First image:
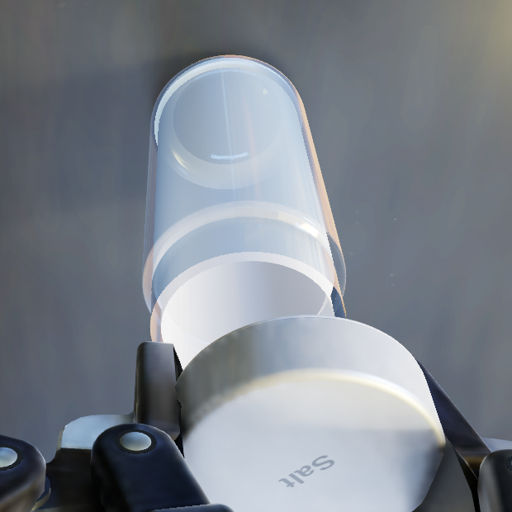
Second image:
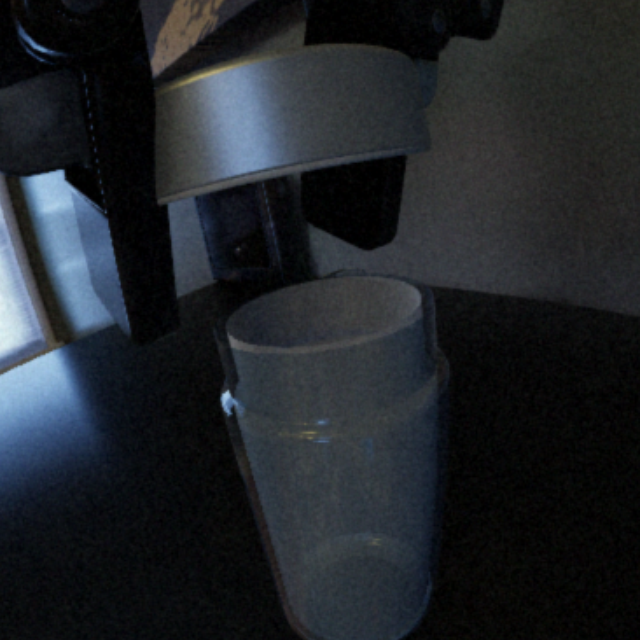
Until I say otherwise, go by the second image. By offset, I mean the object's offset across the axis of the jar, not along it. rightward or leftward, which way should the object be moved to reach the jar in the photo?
rightward

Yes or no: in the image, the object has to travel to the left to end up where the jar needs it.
No

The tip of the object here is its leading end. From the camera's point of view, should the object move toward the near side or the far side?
Toward the far side.

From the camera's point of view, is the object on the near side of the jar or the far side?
The near side.
